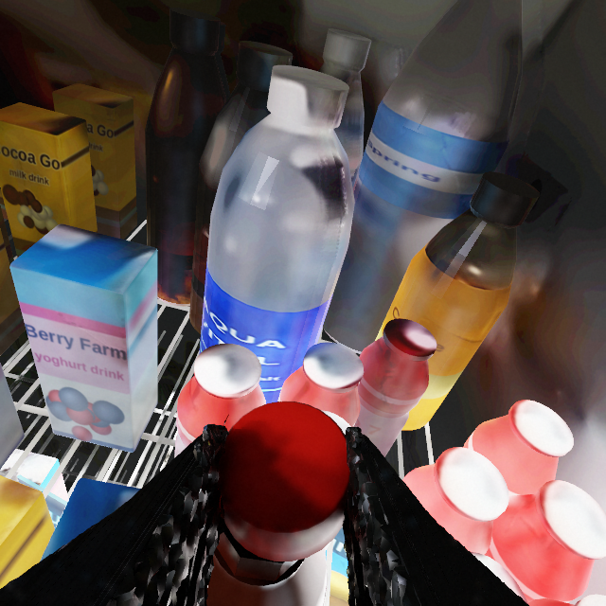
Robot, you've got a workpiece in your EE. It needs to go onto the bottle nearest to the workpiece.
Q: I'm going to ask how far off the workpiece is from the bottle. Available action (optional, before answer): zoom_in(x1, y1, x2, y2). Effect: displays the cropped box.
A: zoom_in(180, 356, 430, 606)
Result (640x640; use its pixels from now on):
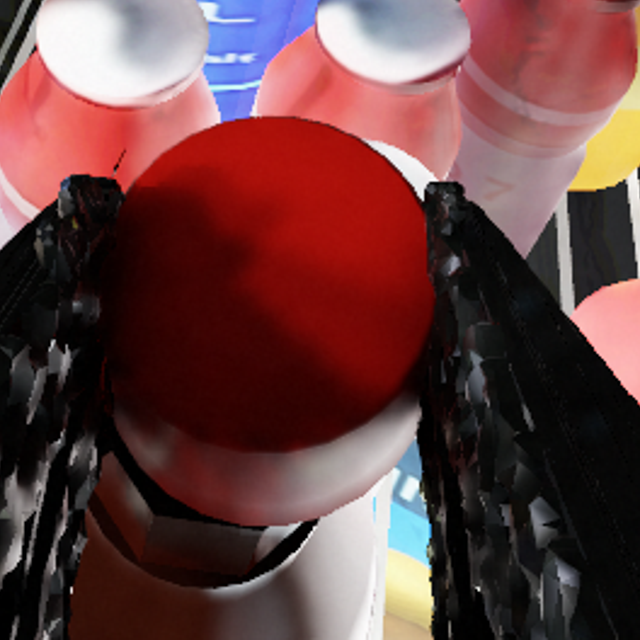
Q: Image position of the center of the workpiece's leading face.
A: [270, 337]
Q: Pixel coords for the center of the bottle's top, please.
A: [224, 385]
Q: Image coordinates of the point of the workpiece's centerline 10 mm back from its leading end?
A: [270, 291]
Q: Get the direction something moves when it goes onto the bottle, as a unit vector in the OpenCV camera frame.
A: [-0.21, 0.76, 0.61]
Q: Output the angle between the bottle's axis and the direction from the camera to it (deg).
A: 26
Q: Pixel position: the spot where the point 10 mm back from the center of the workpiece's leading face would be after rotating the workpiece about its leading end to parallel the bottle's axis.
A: [291, 281]
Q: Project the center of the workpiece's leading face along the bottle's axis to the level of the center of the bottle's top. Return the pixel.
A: [260, 364]
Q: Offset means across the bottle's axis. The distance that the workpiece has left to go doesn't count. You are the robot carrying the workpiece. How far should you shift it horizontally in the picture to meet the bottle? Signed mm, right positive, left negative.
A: -2.5 mm
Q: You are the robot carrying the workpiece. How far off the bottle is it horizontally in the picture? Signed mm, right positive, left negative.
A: +2.5 mm
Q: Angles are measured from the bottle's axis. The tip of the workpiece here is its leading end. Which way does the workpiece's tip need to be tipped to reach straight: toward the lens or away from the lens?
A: Toward the lens, by 9°.
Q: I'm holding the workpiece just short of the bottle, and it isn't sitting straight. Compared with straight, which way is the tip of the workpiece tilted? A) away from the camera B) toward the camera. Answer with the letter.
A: A
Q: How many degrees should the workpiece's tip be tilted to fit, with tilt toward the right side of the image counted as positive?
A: -8°
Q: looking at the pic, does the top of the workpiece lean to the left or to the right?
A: left
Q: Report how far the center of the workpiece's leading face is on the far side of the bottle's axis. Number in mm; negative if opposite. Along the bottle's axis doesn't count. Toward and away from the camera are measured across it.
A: 3.2
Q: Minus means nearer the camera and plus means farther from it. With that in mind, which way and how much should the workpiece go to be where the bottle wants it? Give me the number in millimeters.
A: -3.2 mm
